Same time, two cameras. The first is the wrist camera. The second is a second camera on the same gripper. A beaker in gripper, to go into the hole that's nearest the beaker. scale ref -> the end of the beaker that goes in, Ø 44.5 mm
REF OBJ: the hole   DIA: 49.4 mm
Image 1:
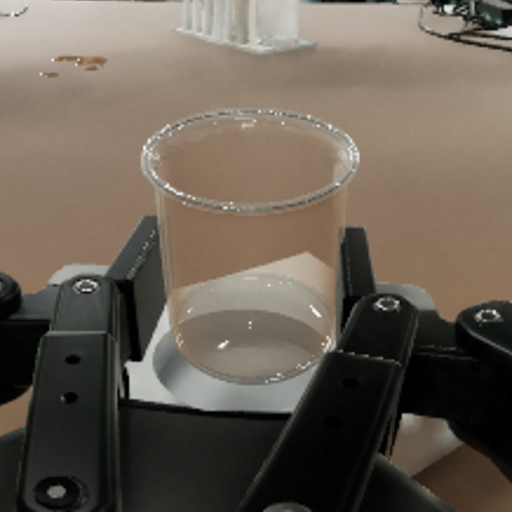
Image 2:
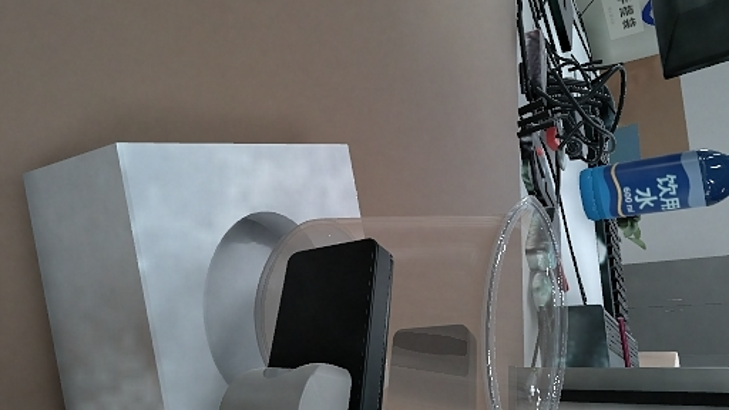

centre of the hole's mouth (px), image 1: (242, 356)
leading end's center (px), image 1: (253, 333)
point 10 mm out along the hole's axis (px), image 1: (241, 329)
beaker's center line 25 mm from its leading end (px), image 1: (252, 264)
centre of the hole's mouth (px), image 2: (275, 304)
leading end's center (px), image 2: (308, 304)
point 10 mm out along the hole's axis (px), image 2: (306, 302)
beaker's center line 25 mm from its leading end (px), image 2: (391, 312)
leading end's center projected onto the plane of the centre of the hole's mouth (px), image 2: (283, 306)
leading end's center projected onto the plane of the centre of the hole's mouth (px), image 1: (254, 355)
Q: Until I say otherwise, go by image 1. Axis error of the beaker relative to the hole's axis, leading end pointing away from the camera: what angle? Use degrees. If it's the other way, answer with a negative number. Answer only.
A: 8
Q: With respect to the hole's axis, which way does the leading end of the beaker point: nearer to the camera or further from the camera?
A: further
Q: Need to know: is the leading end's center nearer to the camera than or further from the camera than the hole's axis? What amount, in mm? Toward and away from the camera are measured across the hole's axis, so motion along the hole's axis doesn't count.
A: 0.5 mm further
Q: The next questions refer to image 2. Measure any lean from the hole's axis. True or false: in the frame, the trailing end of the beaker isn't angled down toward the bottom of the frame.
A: False
